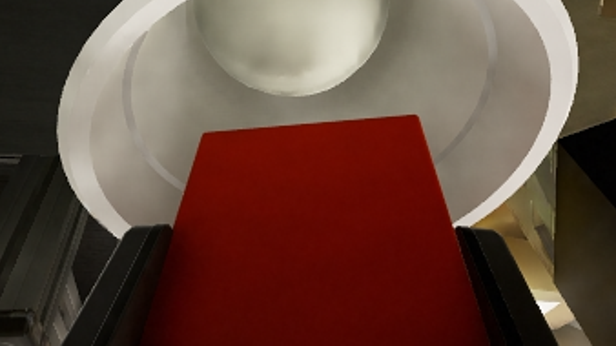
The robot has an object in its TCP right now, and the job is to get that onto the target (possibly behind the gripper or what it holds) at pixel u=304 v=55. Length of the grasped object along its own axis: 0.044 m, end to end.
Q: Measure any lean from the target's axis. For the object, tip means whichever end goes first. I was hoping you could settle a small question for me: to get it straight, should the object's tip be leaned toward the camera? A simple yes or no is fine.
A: Yes
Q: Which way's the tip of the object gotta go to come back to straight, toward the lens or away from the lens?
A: Toward
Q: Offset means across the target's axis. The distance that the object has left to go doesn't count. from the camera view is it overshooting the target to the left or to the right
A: to the left
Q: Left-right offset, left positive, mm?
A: 3.9 mm
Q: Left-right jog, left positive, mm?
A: -3.9 mm
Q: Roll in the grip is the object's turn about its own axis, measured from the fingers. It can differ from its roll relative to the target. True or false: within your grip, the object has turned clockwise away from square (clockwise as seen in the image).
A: False
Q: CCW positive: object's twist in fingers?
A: +6.3°
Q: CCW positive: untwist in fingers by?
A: -6.3°
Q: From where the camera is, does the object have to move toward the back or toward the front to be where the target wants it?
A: front
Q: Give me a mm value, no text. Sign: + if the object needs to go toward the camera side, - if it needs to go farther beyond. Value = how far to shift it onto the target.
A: 11.9
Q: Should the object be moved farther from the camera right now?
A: No
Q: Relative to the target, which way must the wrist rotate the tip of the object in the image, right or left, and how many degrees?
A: Left, 8.8 degrees
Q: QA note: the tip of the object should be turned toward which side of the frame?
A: Left
